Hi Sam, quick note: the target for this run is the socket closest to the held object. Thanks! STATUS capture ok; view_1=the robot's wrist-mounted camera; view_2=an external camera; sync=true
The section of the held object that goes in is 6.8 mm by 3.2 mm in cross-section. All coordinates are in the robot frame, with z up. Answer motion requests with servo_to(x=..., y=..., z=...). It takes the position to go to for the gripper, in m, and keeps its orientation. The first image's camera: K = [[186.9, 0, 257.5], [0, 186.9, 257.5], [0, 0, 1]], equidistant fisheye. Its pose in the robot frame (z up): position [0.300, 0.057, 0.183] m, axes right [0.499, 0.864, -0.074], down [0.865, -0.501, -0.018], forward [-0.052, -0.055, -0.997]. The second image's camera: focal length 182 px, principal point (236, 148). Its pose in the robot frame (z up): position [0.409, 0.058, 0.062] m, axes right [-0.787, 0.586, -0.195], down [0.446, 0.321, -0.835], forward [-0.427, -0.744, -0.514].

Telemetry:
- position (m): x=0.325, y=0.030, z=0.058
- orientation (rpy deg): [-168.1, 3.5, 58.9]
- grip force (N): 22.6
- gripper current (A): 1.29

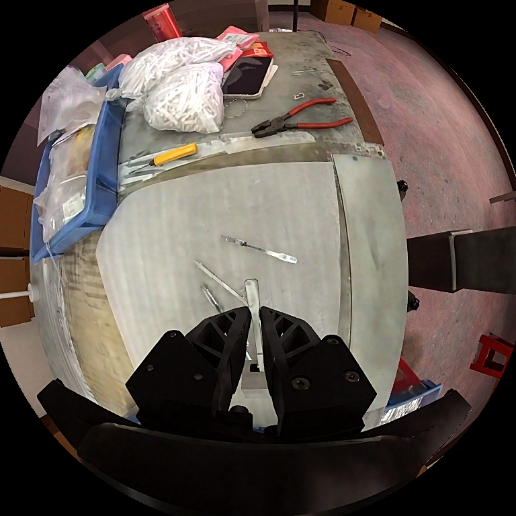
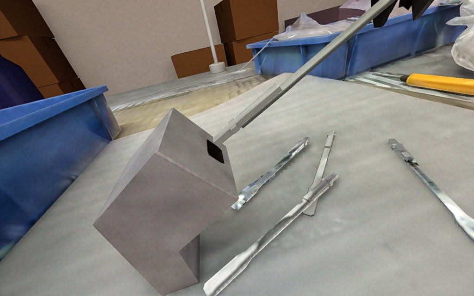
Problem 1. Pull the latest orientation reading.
[-168.1, 3.5, 58.9]

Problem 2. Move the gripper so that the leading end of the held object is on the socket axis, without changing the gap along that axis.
servo_to(x=0.320, y=0.026, z=0.054)
